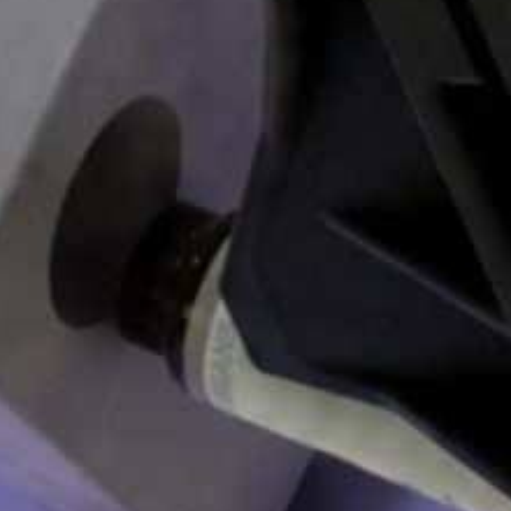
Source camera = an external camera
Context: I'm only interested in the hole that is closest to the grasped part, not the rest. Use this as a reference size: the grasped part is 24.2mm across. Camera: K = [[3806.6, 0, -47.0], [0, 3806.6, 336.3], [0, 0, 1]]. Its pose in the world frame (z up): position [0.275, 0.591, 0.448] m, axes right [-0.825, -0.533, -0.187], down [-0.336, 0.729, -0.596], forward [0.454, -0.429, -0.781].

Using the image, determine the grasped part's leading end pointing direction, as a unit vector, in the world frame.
[1.00, -0.01, 0.01]
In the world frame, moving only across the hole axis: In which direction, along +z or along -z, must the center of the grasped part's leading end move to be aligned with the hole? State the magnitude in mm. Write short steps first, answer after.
Move toward the bottom of the picture ≈ -4.7 mm, along [0.00, 0.85, -0.52]
Move to the far side ≈ -10.5 mm, along [0.00, -0.52, -0.85]
z: -4.7 × -0.52 + -10.5 × -0.85 = 11.4 mm
So: +z, 11.4 mm
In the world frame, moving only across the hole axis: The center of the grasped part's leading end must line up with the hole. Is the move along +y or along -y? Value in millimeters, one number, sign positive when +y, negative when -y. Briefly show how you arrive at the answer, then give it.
Move toward the bottom of the picture ≈ -4.7 mm, along [0.00, 0.85, -0.52]
Move to the far side ≈ -10.5 mm, along [0.00, -0.52, -0.85]
y: -4.7 × 0.85 + -10.5 × -0.52 = 1.5 mm
So: 1.5
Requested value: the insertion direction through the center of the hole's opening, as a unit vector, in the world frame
[1.00, 0.00, 0.00]
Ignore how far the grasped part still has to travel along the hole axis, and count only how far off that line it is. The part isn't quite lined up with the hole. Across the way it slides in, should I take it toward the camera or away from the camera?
toward
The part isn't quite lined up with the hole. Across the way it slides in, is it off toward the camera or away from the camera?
away
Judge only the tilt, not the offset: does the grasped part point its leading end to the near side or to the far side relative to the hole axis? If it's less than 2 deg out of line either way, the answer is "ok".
ok
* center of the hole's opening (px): [116, 213]
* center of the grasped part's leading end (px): [158, 272]
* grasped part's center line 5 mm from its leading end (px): [194, 287]
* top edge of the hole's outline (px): [161, 97]
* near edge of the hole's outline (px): [65, 193]
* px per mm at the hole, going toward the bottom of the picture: 8.6
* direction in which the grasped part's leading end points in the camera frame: [-0.82, -0.35, 0.45]
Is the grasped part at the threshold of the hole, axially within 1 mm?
no
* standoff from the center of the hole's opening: 2.9 mm
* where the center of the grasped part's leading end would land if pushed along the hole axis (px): [137, 264]
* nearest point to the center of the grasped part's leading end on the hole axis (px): [138, 221]
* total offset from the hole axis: 11.6 mm
